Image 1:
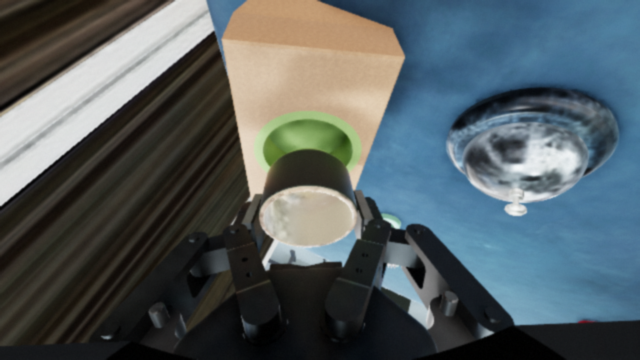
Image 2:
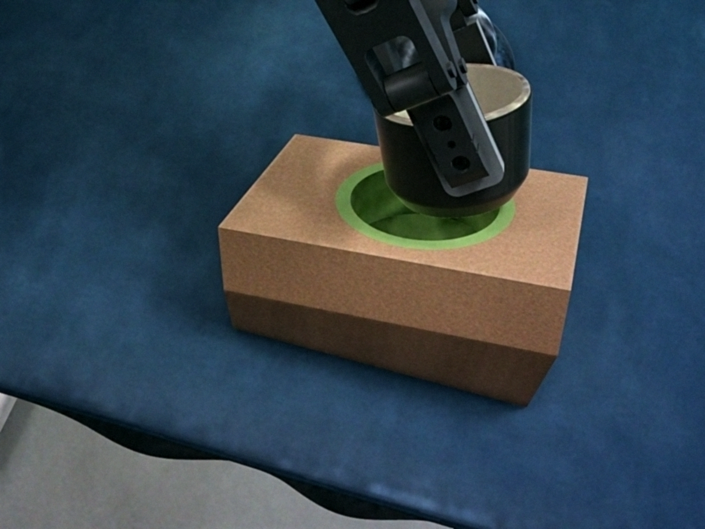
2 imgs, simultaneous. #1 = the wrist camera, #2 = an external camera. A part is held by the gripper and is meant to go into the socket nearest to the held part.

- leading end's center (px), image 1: [308, 174]
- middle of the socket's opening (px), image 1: [308, 154]
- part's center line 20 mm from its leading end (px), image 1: [308, 194]
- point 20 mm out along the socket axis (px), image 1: [308, 177]
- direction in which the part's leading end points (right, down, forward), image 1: [-0.03, -0.70, 0.71]
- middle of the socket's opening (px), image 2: [424, 200]
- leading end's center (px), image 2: [457, 188]
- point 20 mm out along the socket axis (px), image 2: [427, 156]
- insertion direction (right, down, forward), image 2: [-0.01, 0.82, 0.57]
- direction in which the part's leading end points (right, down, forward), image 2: [0.13, 0.83, 0.54]
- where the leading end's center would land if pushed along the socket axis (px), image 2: [456, 203]
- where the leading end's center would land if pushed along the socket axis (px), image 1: [308, 166]

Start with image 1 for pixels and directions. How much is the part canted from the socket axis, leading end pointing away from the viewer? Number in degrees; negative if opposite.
+8

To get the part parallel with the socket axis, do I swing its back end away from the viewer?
yes

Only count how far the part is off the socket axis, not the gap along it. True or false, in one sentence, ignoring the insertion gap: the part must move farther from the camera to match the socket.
False, it must not move farther from the camera.

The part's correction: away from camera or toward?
Toward the camera.

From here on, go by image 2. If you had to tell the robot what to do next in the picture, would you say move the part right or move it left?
I'd say move it left.

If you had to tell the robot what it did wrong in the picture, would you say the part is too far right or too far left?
I'd say it's too far right.
